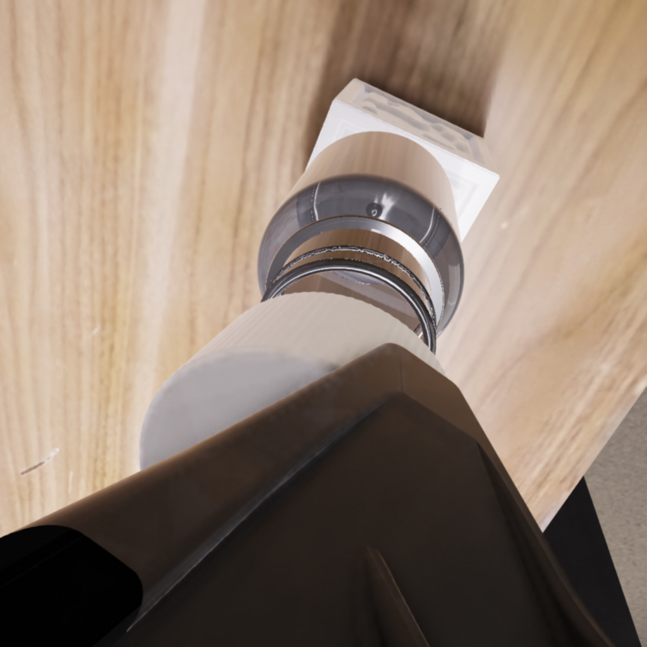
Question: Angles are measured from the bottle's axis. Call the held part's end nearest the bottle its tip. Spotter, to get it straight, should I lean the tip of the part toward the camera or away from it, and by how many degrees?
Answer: Toward the camera, 6°

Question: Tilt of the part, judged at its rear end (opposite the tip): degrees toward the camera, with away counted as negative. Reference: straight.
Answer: 6°

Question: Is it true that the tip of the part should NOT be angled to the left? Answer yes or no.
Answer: no

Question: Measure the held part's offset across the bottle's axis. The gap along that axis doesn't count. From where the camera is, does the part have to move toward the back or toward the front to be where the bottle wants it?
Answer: back

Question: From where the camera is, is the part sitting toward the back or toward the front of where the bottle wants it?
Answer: front

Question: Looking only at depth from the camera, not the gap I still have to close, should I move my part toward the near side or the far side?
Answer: Toward the far side.
